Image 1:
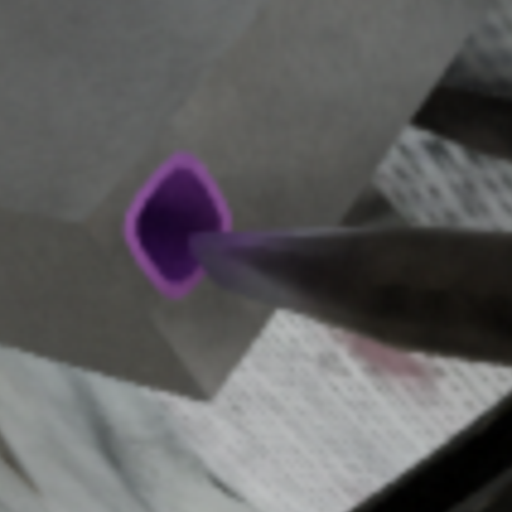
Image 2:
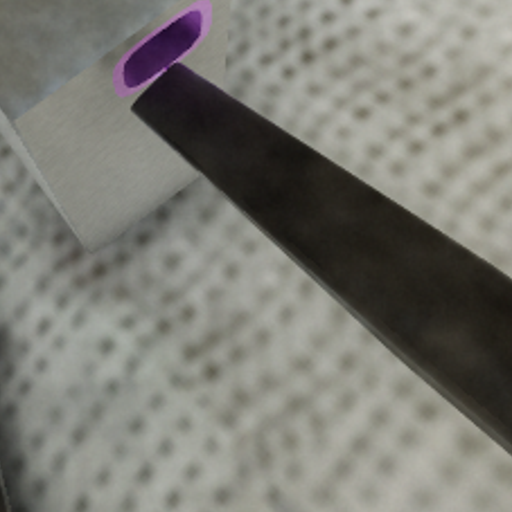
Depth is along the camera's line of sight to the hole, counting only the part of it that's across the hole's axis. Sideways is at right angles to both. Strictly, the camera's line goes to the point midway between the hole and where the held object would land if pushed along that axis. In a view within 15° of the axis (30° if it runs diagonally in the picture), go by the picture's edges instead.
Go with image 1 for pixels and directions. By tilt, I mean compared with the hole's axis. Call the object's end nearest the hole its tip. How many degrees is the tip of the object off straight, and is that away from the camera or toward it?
9°, away from the camera

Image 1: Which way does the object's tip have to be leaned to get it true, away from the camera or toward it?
Toward

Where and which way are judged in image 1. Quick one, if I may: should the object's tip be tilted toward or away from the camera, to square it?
Toward

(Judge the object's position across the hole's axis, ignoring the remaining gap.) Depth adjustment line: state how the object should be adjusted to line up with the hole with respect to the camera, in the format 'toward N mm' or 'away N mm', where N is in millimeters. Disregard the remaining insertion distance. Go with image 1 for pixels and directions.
toward 2 mm

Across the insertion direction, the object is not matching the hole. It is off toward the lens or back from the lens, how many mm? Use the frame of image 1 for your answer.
Back from the lens, 2 mm.

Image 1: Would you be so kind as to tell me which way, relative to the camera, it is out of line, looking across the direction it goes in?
Away from the camera

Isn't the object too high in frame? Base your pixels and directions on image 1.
No

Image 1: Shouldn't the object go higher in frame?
Yes

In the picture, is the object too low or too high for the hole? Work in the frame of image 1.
It's too low in the picture.
